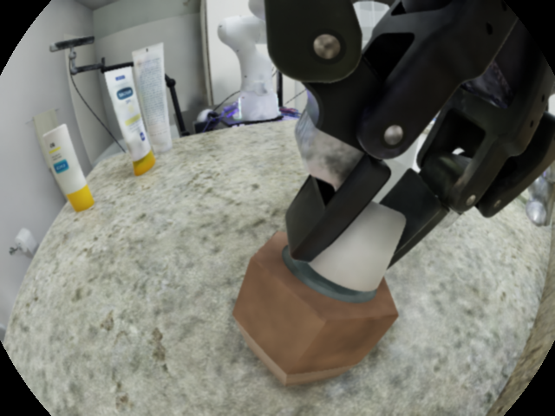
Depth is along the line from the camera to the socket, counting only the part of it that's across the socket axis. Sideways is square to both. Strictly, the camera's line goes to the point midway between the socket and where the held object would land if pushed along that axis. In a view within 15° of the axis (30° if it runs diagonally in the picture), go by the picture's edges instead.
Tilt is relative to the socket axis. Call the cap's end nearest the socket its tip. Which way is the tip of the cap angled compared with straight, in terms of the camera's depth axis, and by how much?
Toward the camera, 4.1°
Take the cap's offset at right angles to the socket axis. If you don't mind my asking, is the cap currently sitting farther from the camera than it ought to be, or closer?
closer
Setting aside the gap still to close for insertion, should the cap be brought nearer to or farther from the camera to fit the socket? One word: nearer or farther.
farther
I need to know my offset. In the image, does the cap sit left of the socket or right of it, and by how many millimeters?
Right of it, 3.7 mm
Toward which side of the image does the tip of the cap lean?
Right
